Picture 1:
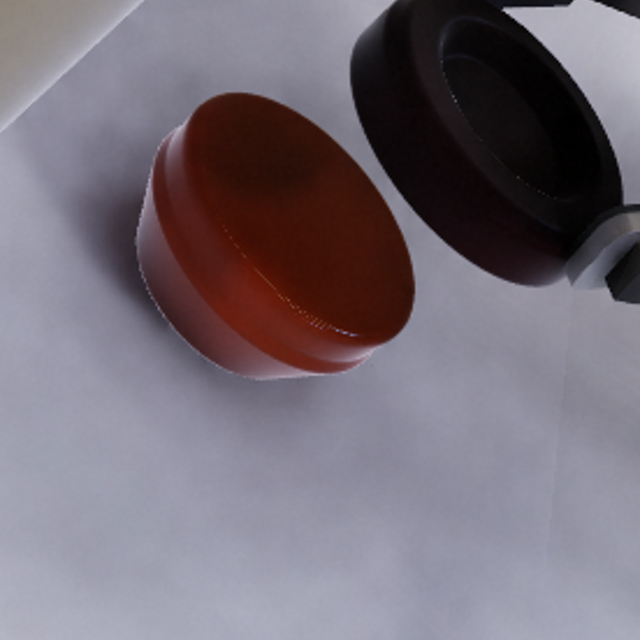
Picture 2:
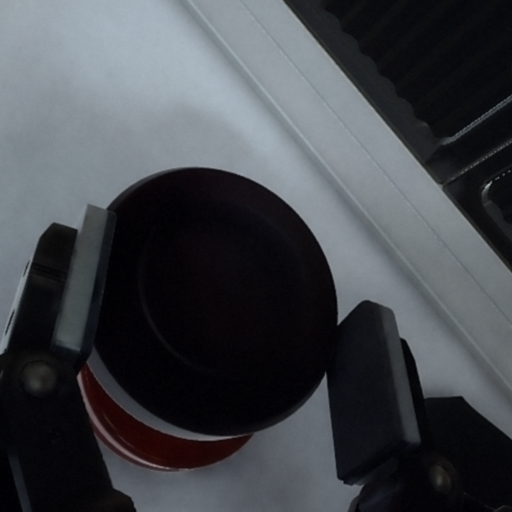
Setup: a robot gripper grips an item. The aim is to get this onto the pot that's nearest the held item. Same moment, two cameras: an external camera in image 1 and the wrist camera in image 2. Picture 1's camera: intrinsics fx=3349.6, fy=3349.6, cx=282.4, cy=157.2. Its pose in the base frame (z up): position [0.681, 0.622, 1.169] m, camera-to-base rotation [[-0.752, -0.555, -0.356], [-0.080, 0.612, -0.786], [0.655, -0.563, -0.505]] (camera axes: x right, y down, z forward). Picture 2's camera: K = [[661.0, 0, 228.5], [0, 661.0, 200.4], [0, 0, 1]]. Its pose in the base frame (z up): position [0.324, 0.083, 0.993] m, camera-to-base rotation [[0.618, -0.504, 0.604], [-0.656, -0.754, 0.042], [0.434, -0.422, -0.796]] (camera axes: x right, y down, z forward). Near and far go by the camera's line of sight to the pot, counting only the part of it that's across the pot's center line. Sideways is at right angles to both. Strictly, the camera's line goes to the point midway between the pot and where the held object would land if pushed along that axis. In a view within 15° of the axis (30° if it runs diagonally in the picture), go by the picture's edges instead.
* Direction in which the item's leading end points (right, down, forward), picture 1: [-0.67, 0.55, 0.50]
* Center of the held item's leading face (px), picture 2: [199, 305]
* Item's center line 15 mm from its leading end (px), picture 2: [223, 287]
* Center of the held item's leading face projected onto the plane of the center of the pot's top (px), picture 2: [145, 345]
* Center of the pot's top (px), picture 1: [306, 212]
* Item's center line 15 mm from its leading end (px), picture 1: [513, 115]
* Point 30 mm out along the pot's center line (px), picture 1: [401, 133]
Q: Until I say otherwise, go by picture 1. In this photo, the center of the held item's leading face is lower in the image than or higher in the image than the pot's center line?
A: Lower
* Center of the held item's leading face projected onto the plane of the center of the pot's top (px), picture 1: [330, 264]
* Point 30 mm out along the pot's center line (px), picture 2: [227, 330]
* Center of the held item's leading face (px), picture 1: [462, 155]
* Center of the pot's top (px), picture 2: [185, 356]
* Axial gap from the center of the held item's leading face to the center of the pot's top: 41.3 mm
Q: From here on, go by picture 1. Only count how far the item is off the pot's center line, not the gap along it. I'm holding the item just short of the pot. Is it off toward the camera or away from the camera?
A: It's off toward the camera.
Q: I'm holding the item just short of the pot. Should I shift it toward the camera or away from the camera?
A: I should shift it away from the camera.
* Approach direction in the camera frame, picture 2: [-0.43, 0.42, 0.80]
